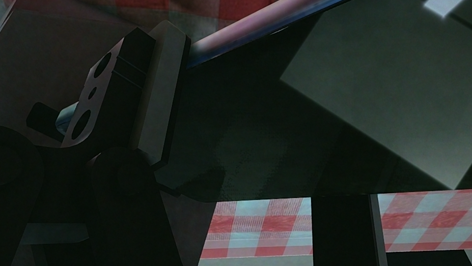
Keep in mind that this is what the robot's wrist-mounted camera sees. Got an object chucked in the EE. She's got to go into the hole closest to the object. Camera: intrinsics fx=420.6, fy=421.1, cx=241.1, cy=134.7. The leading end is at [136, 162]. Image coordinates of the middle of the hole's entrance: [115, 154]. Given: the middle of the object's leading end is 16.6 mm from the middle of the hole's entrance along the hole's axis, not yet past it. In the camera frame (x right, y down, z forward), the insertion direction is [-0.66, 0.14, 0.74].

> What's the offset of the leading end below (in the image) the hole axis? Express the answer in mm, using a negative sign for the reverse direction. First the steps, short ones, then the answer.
Leading end at [136, 162], hole at [115, 154]
Gap along the axis ≈ 16.6 mm
Pushed straight in, it lands at [118, 166]
Its miss has a component of 12.0 px toward the bottom of the picture
Scale that way ≈ 2.19 px/mm
Offset = 12.0 / 2.19 = 5.5 mm
So: 5.5
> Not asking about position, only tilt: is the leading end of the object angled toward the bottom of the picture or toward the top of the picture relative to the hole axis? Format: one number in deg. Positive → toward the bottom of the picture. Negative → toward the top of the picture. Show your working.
Leading end at [136, 162]
50 mm back along its center line: [206, 148]
If it were straight, that would be at [206, 150]
The difference has a component of 1.4 px toward the top of the picture
At about 2.94 px/mm, that's 1.4 / 2.94 = 0.5 mm
Its tail end leans asin(0.5 / 50) = 1° that way, so its leading end points toward the bottom of the picture
So: 1
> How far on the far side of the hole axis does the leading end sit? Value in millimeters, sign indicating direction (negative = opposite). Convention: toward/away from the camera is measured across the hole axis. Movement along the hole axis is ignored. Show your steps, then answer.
Leading end at [136, 162], hole at [115, 154]
Gap along the axis ≈ 16.6 mm
Pushed straight in, it lands at [118, 166]
Its miss has a component of 1.3 px to the far side
Scale that way ≈ 2.06 px/mm
Offset = 1.3 / 2.06 = 0.6 mm
So: 0.6
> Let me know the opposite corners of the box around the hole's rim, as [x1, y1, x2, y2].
[23, 100, 186, 199]
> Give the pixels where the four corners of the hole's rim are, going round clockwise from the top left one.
[36, 100], [186, 178], [179, 199], [23, 124]
